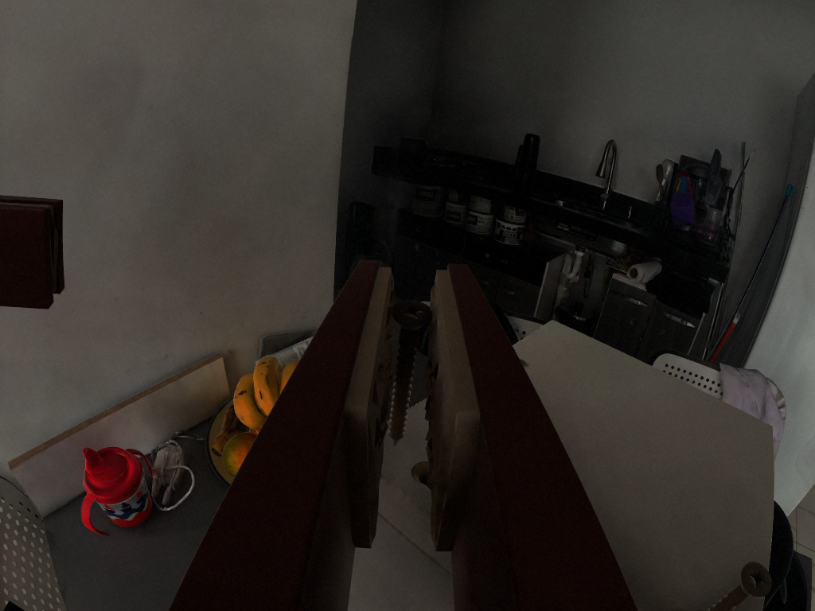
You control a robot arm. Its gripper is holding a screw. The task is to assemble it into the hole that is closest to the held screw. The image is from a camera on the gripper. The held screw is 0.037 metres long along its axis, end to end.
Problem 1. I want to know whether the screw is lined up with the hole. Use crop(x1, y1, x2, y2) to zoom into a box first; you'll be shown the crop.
crop(250, 280, 490, 520)
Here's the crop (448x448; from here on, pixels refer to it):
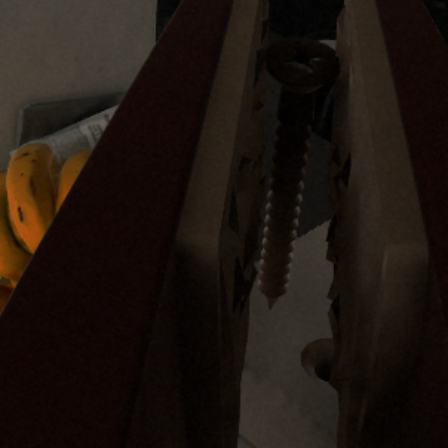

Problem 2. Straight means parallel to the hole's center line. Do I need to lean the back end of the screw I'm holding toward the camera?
No.

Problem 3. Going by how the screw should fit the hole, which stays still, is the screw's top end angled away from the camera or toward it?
The top end is angled 7 degrees toward the camera.

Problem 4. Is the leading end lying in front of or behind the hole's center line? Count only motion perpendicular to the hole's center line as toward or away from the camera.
behind

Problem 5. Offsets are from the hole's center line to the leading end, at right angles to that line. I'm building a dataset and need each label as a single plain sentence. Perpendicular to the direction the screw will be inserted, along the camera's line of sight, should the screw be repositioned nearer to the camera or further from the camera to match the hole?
It should be repositioned nearer to the camera.

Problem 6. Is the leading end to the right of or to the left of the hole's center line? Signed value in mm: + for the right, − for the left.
-8
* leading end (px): (269, 310)
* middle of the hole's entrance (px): (331, 360)
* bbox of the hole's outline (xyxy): [305, 341, 357, 380]
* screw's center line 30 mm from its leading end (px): (295, 116)
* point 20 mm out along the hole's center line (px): (357, 239)
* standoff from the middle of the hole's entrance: 5 mm
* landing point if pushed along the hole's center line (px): (266, 337)
